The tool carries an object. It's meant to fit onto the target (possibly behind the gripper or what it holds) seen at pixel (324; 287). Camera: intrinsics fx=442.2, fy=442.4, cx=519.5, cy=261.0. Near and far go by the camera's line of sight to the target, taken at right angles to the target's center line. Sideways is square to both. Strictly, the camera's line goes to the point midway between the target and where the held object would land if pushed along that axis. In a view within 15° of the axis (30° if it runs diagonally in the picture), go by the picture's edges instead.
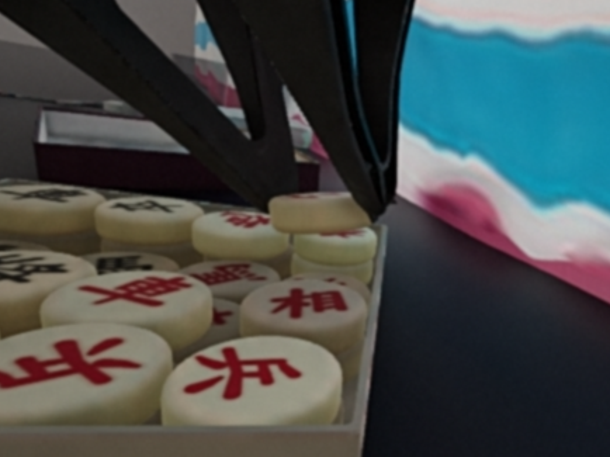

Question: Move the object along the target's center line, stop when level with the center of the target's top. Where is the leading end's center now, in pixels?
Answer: (321, 287)
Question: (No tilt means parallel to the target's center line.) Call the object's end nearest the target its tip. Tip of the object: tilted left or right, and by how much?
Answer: Right by 9°
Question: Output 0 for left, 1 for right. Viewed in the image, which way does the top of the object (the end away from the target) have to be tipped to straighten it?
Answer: 1
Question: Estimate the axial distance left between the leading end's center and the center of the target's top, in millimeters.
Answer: 18.6
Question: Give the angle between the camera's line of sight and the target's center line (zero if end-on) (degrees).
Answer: 66
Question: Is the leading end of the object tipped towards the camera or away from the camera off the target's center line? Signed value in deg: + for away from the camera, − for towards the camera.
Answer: -9
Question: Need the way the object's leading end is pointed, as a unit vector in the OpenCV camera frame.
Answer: [0.01, 0.97, 0.22]
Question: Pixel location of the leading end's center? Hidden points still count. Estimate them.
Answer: (325, 228)
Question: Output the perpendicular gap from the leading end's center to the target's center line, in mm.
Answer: 0.7
